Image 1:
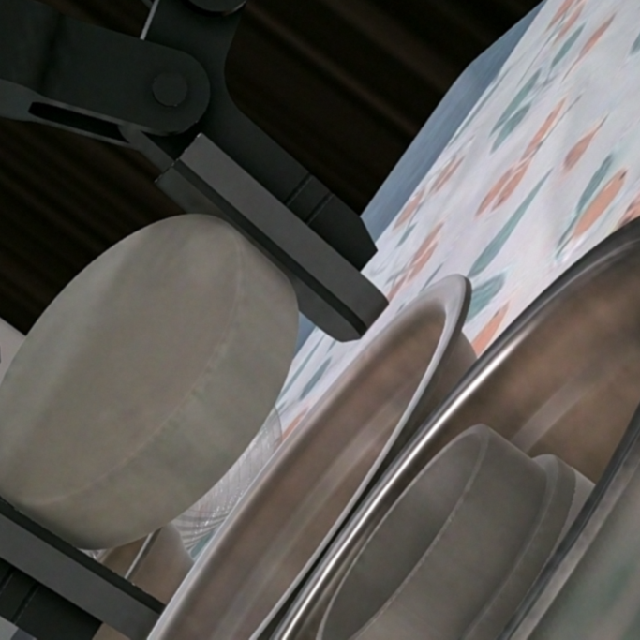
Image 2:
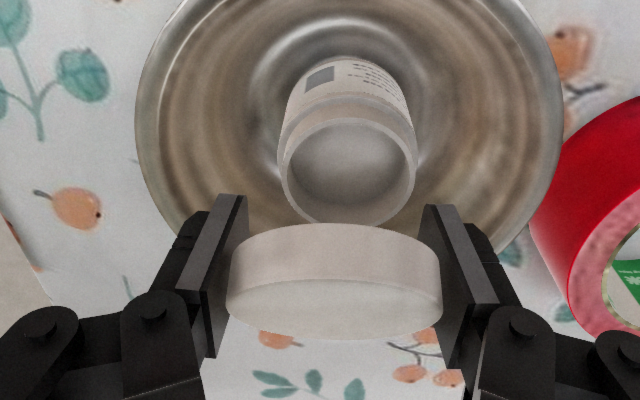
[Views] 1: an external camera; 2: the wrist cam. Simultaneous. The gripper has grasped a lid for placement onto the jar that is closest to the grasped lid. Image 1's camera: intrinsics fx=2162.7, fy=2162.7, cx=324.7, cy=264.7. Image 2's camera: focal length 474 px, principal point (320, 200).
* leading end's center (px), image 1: (165, 400)
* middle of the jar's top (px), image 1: (399, 539)
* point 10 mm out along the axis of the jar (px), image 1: (346, 500)
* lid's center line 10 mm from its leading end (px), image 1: (119, 362)
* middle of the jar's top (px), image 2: (347, 179)
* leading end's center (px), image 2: (334, 267)
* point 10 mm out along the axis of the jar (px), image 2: (348, 196)
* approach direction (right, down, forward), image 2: [0.03, -0.57, 0.82]
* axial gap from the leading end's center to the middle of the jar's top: 4.1 cm
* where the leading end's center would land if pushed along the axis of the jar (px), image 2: (335, 180)
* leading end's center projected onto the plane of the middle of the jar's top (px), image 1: (386, 561)

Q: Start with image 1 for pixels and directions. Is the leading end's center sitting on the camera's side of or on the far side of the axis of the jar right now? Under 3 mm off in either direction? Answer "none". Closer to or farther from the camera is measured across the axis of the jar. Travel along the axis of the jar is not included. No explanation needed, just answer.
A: none

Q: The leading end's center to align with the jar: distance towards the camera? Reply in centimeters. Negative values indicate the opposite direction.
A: -0.1

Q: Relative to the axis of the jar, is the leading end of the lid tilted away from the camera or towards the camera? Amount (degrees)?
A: away, 26 degrees

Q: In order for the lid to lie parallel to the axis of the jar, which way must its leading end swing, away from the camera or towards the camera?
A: towards

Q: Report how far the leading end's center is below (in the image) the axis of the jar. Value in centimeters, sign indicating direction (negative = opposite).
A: 0.4

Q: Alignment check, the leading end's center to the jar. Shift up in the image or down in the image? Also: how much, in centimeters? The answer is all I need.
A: up, 0.4 cm

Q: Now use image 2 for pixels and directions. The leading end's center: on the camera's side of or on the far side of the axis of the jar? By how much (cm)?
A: far side, 0.1 cm
